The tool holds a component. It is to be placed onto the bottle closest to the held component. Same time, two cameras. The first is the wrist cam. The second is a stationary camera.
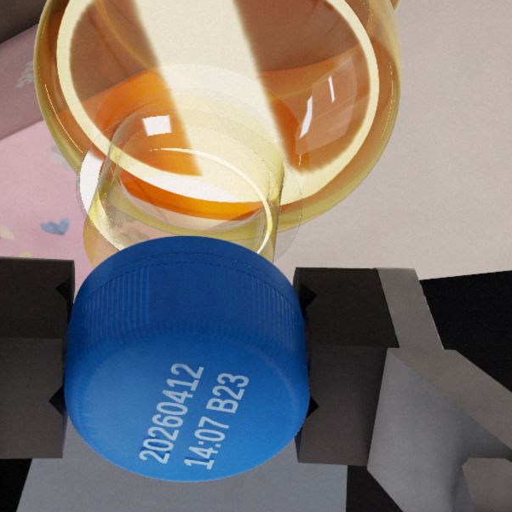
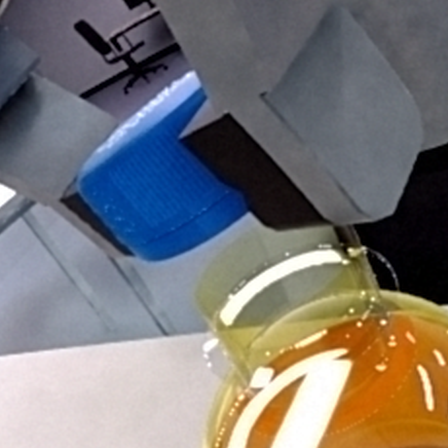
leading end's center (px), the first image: (187, 318)
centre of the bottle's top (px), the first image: (184, 218)
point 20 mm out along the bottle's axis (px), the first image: (159, 331)
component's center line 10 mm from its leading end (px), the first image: (186, 382)
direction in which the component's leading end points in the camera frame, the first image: [-0.01, -0.56, 0.83]
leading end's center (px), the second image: (218, 195)
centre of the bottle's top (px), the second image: (288, 293)
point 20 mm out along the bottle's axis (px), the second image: (226, 178)
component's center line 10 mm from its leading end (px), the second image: (171, 138)
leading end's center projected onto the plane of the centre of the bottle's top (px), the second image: (273, 292)
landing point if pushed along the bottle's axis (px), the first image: (206, 219)

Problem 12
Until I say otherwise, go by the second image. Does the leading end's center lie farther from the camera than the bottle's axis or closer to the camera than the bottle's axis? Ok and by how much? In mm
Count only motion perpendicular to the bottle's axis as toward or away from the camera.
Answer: 2.2 mm farther

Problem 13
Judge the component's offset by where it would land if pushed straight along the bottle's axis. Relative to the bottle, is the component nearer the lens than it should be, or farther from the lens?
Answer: Farther

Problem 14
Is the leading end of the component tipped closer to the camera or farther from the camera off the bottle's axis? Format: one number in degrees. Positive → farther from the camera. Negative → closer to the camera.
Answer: -5

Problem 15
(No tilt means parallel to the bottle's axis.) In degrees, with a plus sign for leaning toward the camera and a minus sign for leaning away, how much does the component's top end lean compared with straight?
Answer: -5°

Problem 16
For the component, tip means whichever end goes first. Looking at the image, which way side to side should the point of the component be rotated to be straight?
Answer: Left

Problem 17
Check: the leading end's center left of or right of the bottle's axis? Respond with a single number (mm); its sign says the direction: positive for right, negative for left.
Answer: -2.0

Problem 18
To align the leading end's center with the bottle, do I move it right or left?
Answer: right

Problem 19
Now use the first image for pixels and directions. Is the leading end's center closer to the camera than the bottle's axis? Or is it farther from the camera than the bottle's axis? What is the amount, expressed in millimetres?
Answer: 0.6 mm closer
